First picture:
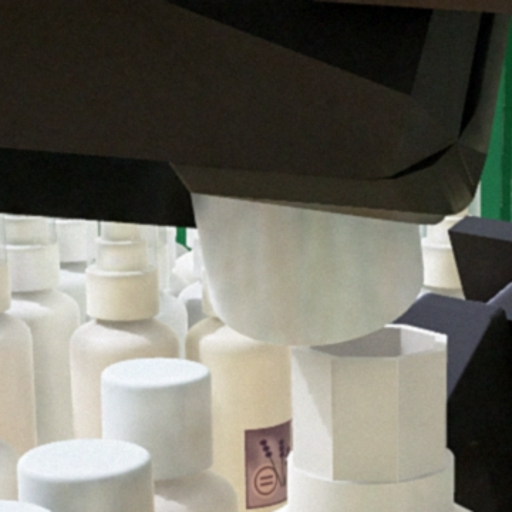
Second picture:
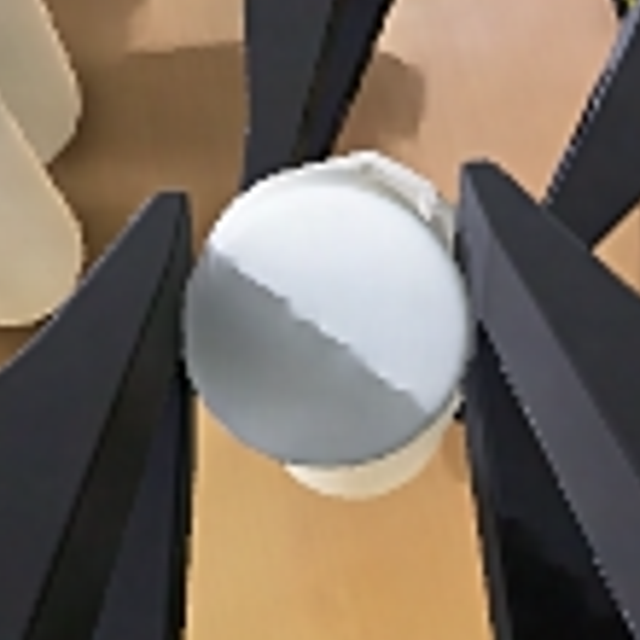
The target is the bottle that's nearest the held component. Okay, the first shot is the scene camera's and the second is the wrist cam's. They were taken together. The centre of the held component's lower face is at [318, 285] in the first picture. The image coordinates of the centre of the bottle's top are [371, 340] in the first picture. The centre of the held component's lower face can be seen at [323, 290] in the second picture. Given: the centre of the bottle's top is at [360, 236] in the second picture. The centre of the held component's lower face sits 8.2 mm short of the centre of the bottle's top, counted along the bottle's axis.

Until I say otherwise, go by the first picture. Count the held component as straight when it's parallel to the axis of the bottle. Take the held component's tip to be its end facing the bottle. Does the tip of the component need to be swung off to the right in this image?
No.
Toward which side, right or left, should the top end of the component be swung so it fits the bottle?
right
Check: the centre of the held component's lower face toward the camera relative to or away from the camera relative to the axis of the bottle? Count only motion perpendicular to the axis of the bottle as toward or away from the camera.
toward
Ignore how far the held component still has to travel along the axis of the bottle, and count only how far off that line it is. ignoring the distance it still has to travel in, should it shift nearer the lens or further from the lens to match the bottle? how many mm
further from the lens, 6 mm
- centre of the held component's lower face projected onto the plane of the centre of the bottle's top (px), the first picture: [318, 353]
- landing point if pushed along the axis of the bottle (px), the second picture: [324, 309]
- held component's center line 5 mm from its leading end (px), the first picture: [312, 249]
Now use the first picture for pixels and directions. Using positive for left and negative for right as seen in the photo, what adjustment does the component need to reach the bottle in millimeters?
-6 mm
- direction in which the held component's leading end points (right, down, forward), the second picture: [-0.03, 0.07, 1.00]
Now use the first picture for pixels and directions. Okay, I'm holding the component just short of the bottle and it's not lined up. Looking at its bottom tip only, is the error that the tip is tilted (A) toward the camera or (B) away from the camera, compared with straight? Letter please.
B
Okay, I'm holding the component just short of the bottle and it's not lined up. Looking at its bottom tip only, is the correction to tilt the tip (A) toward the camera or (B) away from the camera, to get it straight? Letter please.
A
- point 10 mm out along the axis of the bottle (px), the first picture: [371, 260]
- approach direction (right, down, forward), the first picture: [-0.03, 0.96, 0.27]
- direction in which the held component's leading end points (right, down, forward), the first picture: [0.04, 0.78, 0.62]
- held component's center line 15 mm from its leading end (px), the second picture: [325, 316]
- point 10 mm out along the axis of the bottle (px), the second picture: [362, 208]
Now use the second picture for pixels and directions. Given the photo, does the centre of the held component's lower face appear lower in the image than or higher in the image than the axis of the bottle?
lower
